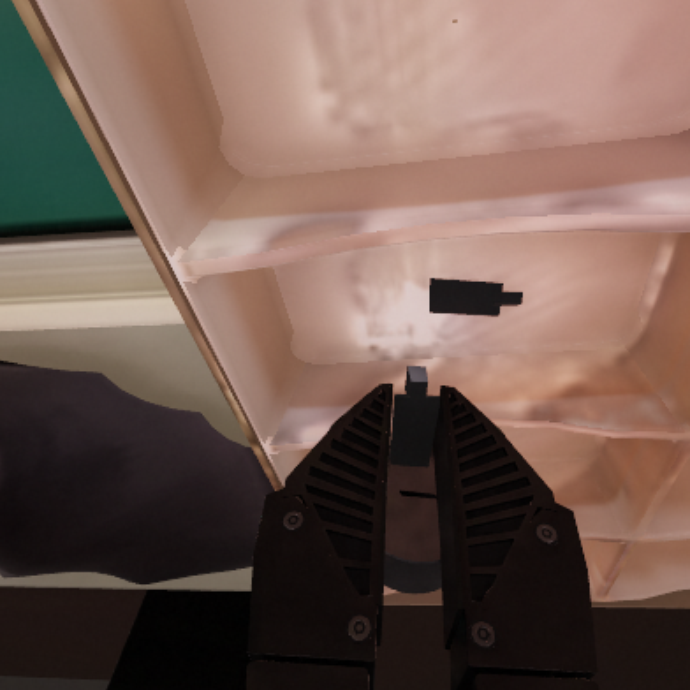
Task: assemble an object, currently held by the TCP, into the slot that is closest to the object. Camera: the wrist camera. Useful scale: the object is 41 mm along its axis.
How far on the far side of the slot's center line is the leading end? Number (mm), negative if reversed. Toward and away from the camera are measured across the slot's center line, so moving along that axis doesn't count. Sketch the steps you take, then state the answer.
Leading end at (409, 466), slot at (418, 494)
Gap along the axis ≈ 24.4 mm
Pushed straight in, it lands at (404, 501)
Its miss has a component of 9.5 px toward the camera
Scale that way ≈ 2.31 px/mm
Offset = 9.5 / 2.31 = 4.1 mm
Answer: -4.1

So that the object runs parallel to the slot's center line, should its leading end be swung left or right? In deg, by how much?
left, 1°

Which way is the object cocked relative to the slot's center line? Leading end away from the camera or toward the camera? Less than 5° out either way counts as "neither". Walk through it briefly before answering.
If it were straight, the object would be seen about 33° from end-on
It's seen about 45° from end-on
Its rear end leans 45 - 33 = 12° away from the camera, so its leading end points toward the camera
Answer: toward
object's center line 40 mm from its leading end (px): (419, 372)
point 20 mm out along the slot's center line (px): (423, 466)
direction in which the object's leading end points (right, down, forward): [-0.05, 0.84, 0.53]
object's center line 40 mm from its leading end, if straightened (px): (419, 389)
